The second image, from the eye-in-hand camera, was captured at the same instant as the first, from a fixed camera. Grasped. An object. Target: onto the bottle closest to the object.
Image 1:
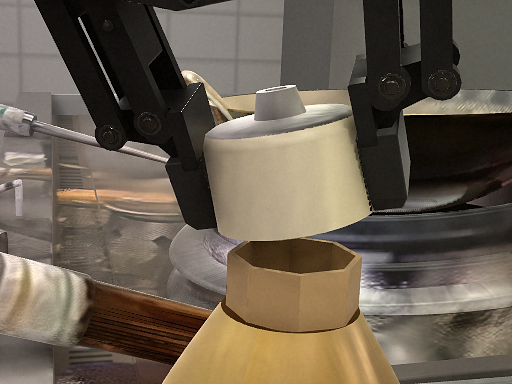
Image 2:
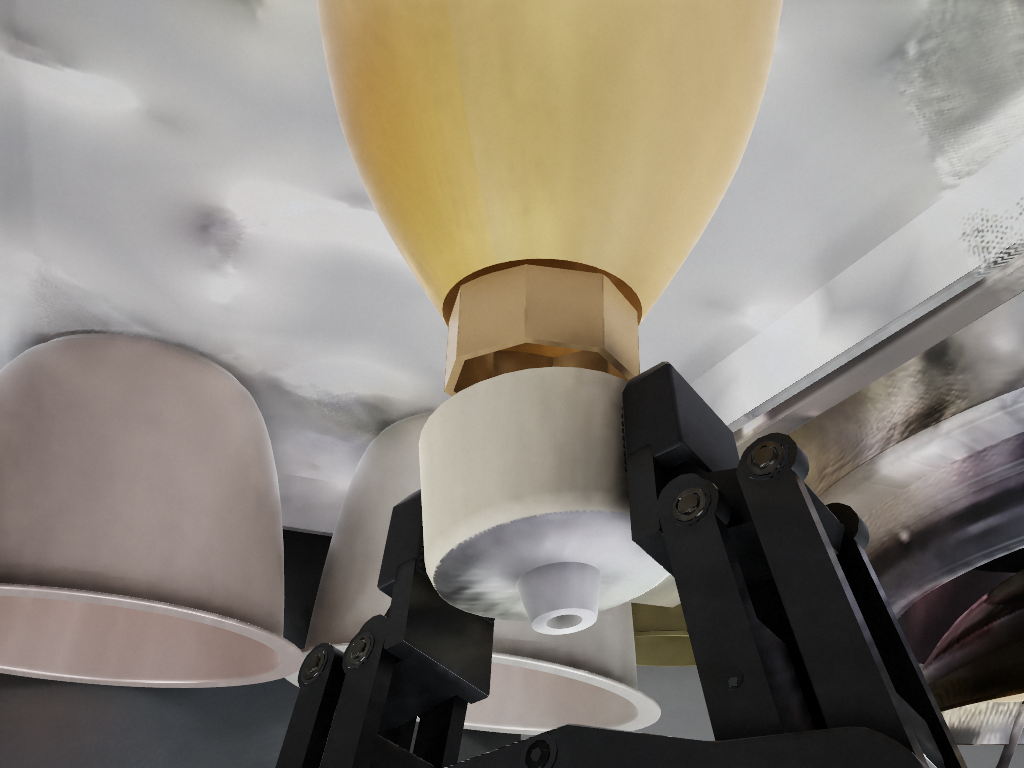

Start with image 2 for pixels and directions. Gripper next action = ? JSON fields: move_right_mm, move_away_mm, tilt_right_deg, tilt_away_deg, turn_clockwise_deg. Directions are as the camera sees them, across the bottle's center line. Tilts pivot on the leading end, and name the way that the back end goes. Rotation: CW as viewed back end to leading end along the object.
{"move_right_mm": 0.3, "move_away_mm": 0.1, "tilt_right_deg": -7, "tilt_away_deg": 10, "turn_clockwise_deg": 0}
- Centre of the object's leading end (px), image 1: (297, 220)
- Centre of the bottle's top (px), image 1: (295, 254)
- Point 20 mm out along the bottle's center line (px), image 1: (299, 170)
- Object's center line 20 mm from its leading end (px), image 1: (283, 136)
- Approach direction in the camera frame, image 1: [-0.04, 0.97, 0.22]
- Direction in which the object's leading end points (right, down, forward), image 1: [0.17, 0.96, 0.23]
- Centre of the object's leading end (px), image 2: (537, 433)
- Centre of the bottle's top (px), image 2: (540, 386)
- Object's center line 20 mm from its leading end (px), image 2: (552, 549)
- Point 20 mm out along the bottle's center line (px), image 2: (538, 505)
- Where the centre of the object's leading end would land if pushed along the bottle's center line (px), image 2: (538, 386)
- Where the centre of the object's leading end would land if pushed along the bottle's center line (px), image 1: (295, 254)
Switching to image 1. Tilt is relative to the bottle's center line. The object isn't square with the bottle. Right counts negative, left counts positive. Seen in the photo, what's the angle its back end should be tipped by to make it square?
-12°
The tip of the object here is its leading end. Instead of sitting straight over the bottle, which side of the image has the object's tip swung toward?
Right
